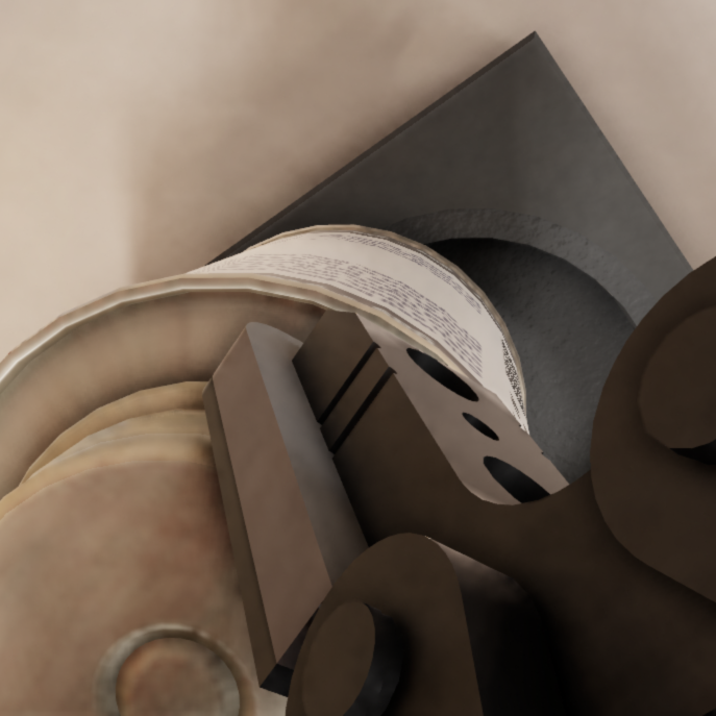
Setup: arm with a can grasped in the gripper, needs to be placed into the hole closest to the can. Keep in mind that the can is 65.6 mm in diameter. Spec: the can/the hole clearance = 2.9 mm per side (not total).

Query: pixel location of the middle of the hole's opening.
(472, 426)
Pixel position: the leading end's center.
(341, 406)
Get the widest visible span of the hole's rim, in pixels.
380
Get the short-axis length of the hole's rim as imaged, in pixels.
364
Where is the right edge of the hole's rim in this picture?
(665, 431)
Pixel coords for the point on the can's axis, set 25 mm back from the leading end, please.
(319, 446)
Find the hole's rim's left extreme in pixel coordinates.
(285, 421)
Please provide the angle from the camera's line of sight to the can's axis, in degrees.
16
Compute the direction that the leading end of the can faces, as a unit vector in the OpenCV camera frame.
[0.11, -0.15, 0.98]
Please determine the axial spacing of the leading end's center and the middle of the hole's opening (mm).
10.9
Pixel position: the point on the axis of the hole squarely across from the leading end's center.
(472, 442)
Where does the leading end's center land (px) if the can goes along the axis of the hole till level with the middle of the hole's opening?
(349, 392)
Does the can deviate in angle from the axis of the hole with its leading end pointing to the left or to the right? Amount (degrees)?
0°
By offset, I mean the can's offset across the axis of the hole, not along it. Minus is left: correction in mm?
23.4 mm
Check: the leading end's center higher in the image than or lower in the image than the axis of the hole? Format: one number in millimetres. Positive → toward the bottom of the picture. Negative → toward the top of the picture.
-5.9
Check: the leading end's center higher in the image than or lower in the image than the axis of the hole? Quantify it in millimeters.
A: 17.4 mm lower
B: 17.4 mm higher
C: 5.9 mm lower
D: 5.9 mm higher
D
